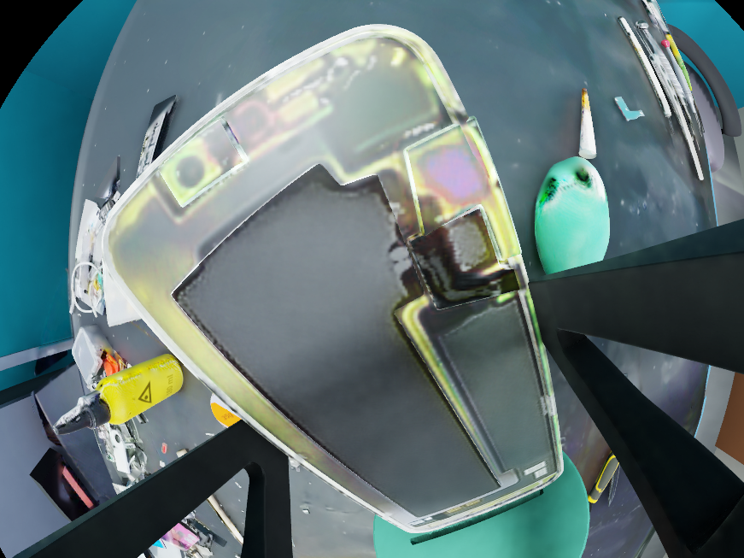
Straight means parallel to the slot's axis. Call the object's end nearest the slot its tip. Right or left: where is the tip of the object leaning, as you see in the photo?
right
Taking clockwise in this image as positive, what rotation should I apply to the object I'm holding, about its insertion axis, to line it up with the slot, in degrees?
-2°
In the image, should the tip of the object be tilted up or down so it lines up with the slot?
up
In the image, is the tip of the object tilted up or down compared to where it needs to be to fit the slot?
down
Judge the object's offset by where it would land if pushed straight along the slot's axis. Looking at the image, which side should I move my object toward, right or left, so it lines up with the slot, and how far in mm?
Left, 9.0 mm
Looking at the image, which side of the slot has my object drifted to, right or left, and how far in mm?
Right, 9.0 mm
